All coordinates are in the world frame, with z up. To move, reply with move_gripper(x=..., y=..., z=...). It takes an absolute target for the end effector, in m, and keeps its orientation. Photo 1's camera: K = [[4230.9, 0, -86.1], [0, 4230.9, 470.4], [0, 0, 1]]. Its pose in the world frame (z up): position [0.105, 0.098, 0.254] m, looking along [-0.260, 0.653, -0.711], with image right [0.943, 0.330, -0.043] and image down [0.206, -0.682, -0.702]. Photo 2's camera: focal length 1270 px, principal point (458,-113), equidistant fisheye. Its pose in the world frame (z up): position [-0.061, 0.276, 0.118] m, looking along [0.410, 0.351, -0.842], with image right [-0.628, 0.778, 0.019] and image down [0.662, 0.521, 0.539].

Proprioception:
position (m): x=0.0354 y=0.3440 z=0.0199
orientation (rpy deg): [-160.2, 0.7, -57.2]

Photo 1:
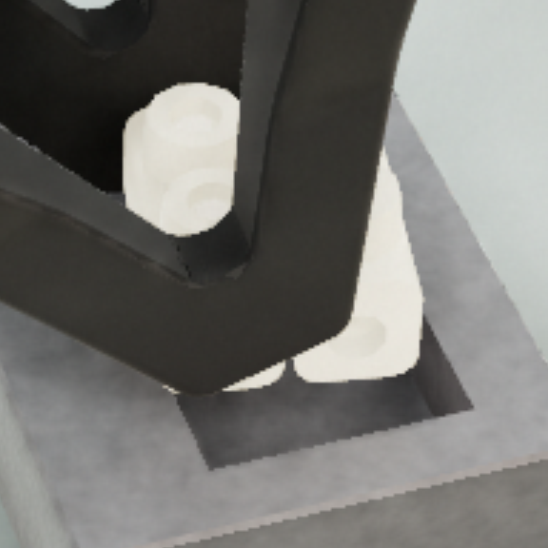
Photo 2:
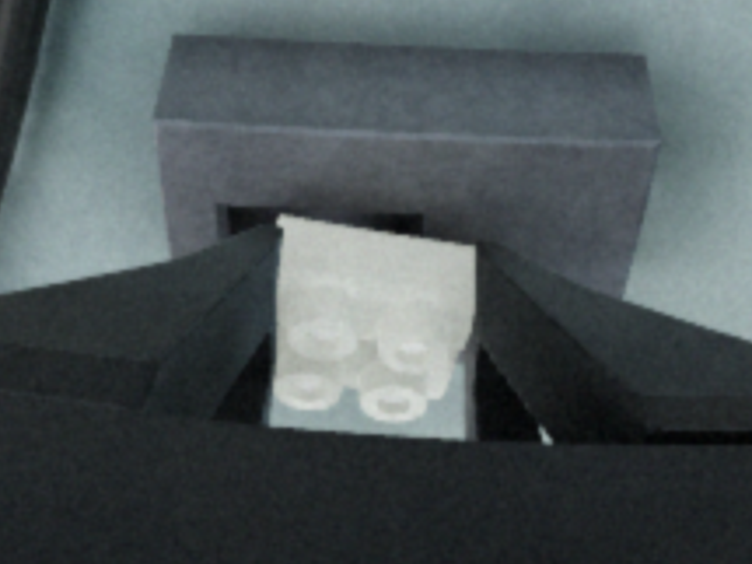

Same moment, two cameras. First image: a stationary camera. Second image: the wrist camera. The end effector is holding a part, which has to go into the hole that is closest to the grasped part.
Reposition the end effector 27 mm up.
move_gripper(x=0.0354, y=0.3440, z=0.0469)
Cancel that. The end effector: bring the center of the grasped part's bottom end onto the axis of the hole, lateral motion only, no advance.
move_gripper(x=0.0387, y=0.3398, z=0.0199)
